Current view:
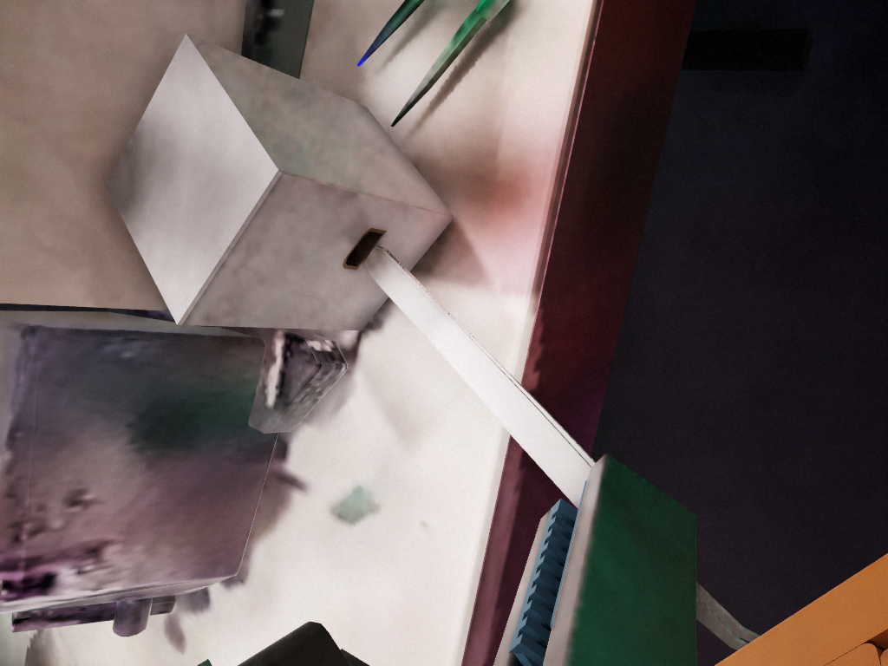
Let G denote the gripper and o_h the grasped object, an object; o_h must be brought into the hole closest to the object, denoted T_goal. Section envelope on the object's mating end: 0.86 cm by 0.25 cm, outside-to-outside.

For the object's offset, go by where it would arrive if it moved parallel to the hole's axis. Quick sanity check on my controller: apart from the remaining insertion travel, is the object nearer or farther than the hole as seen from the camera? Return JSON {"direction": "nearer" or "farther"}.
{"direction": "farther"}

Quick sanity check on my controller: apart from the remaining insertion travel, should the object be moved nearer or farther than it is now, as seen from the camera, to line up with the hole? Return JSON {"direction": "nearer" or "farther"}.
{"direction": "nearer"}

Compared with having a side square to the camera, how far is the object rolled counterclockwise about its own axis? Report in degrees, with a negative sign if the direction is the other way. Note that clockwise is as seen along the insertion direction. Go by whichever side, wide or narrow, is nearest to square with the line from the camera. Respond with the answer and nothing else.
24

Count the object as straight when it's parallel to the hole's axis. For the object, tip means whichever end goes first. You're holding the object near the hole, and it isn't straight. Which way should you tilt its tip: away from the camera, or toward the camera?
away

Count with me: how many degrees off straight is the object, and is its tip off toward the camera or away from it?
5 degrees, toward the camera.

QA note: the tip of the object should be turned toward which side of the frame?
Right

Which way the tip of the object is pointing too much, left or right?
It points too much to the left.

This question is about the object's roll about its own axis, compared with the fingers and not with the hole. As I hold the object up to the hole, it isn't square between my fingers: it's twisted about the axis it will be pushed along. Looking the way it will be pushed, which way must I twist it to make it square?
Counterclockwise

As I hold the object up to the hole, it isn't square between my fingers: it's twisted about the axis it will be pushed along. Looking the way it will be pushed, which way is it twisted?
Clockwise
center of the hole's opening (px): (362, 249)
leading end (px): (370, 254)
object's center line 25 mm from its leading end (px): (432, 319)
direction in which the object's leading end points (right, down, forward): [-0.65, -0.69, 0.31]
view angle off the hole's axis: 57°

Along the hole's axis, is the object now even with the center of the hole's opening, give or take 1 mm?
yes
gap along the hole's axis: 0.5 mm
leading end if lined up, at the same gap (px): (363, 250)
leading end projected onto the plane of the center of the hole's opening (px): (369, 253)
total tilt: 9°
